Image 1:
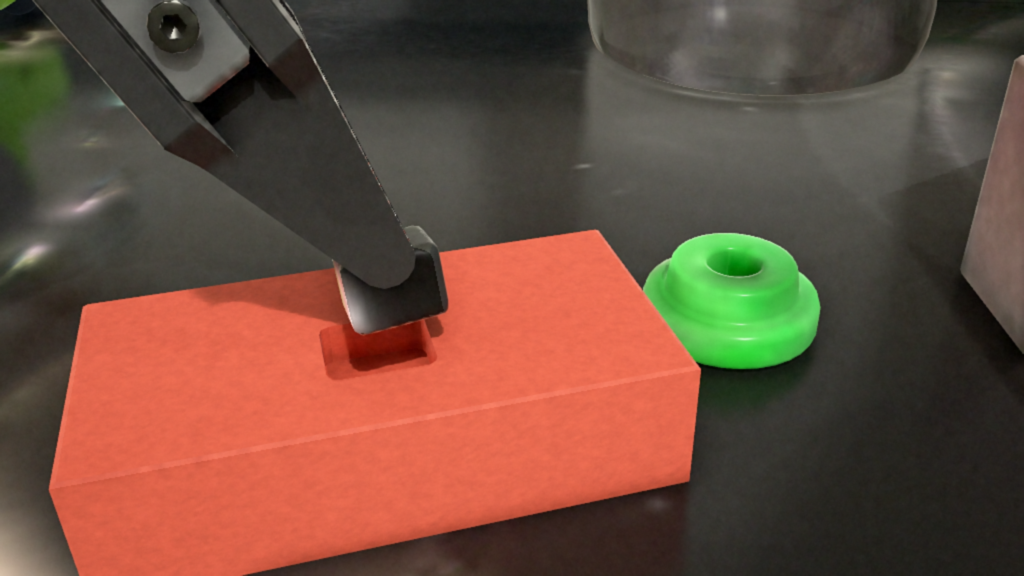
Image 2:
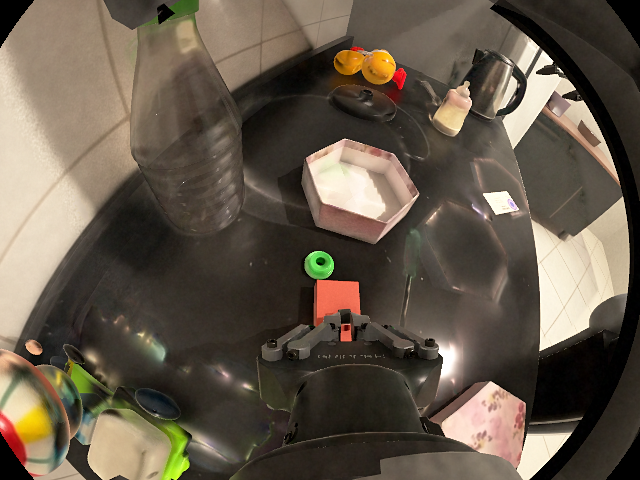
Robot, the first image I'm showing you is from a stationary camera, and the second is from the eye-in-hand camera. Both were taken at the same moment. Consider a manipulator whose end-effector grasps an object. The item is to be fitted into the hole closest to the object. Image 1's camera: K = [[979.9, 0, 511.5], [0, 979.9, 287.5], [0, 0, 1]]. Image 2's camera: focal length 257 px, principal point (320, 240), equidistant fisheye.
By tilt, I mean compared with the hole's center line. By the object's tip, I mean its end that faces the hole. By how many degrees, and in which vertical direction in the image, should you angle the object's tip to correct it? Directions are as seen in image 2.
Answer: 5° down

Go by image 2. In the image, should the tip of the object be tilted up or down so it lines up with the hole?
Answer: down

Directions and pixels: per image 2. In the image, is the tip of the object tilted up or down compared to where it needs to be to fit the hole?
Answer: up

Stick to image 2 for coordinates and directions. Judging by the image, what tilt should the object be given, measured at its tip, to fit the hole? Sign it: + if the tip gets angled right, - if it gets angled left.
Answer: -11°

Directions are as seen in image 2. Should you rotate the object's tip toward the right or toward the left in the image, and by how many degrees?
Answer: Toward the left, 11°

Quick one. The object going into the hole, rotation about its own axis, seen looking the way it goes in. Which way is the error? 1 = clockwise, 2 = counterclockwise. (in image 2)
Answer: 2

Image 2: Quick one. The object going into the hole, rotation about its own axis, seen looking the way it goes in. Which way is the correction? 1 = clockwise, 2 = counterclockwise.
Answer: 1

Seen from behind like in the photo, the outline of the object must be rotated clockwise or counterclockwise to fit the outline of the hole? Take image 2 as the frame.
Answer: clockwise

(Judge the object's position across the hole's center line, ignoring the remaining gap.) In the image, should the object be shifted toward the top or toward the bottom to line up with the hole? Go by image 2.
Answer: Toward the bottom

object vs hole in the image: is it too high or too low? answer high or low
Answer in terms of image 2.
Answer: high

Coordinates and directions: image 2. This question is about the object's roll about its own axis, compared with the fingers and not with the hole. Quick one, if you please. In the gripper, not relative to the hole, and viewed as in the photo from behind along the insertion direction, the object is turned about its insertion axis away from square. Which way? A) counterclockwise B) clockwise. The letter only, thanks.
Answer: A

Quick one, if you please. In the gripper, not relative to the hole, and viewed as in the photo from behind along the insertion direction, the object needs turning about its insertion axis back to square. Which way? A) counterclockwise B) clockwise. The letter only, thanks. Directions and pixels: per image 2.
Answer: B

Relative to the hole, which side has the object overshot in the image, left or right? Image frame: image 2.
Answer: Right

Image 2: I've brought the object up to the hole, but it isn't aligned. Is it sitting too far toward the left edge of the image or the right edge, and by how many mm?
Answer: The right edge, 1 mm

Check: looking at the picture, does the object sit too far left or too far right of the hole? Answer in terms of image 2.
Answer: Too far right
